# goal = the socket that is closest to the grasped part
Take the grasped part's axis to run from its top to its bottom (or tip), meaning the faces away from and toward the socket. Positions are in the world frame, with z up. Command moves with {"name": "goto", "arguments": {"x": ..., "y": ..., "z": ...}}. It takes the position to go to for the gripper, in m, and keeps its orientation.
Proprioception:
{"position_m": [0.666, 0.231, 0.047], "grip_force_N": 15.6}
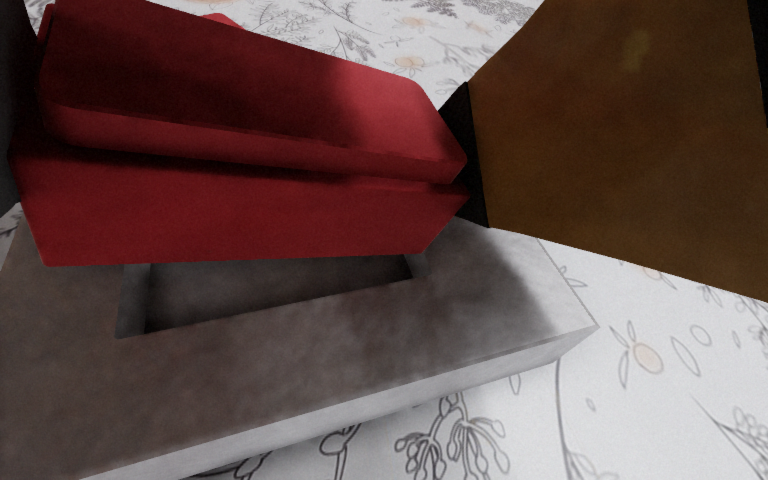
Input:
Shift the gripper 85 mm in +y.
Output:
{"name": "goto", "arguments": {"x": 0.666, "y": 0.316, "z": 0.047}}

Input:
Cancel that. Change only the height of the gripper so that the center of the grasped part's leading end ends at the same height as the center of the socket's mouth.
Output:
{"name": "goto", "arguments": {"x": 0.666, "y": 0.231, "z": 0.031}}

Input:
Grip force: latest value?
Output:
15.6 N
